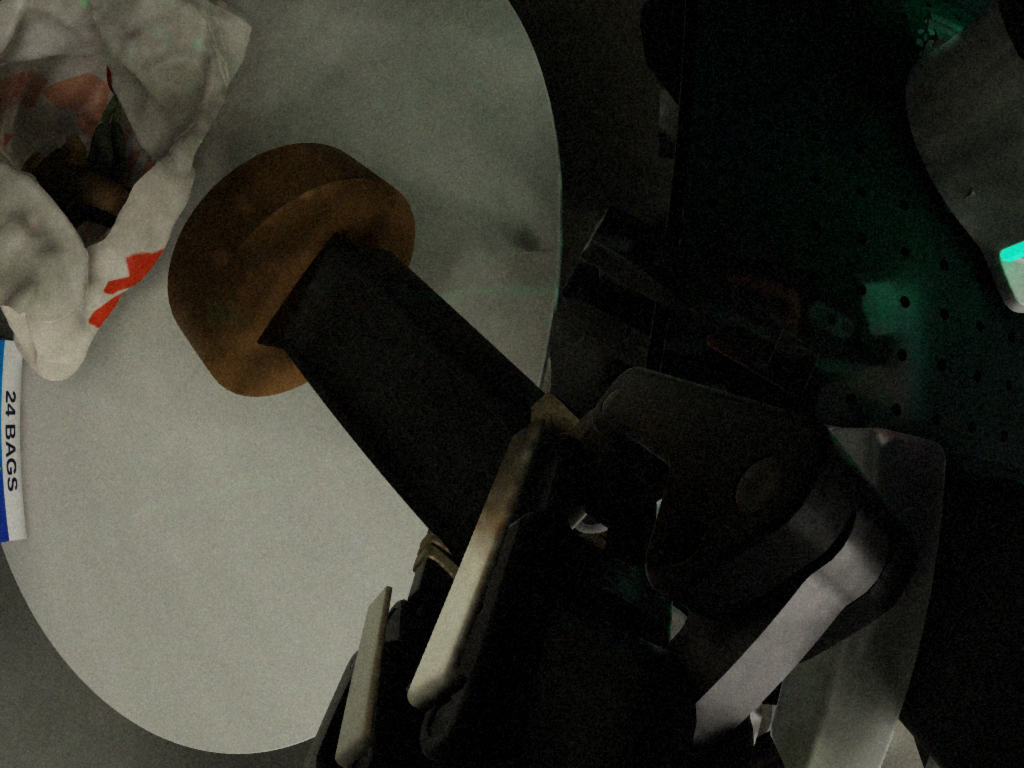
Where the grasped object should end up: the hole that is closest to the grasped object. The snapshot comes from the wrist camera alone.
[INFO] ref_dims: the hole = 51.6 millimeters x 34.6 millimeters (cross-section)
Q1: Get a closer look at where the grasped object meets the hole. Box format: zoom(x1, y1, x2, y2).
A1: zoom(150, 120, 610, 580)
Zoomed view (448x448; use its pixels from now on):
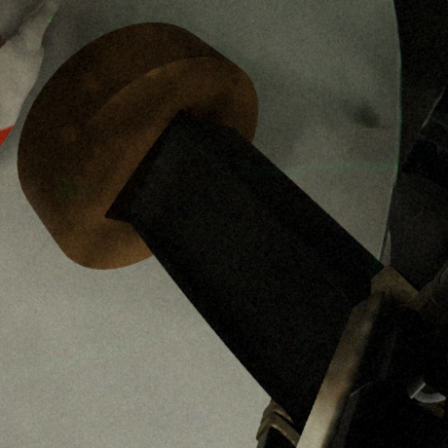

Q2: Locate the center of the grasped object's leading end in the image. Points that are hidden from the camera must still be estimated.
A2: (176, 167)

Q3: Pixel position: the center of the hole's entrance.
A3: (165, 173)

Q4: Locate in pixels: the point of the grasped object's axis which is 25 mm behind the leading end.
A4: (209, 205)

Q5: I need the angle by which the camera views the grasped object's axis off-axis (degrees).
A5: 50

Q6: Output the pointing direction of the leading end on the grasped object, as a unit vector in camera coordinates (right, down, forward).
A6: [-0.69, -0.65, 0.31]

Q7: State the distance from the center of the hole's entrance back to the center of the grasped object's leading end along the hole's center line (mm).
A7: 2

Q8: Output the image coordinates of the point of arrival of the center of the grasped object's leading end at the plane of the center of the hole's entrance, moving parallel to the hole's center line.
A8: (173, 164)

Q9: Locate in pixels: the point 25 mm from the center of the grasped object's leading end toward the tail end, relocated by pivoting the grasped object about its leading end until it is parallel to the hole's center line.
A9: (214, 205)

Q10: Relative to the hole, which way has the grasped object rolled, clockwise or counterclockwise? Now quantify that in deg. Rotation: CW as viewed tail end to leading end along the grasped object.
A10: 15° counterclockwise

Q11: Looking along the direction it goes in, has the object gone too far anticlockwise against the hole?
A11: Yes

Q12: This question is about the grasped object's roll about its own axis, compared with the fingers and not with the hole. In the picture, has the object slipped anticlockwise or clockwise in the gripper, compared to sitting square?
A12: anticlockwise

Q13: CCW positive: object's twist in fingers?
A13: +4°

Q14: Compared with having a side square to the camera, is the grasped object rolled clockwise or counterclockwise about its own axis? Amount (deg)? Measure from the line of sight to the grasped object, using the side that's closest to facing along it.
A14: 29° counterclockwise

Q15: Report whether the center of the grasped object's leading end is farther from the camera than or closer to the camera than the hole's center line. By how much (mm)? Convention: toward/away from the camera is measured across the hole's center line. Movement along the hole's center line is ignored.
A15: 0 mm

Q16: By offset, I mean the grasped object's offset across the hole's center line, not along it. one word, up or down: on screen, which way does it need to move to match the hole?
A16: down

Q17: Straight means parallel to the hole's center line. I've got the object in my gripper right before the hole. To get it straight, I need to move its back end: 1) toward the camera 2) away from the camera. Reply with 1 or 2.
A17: 2

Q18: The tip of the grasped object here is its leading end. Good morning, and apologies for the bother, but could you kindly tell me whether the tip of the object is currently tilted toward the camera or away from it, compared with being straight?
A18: Away
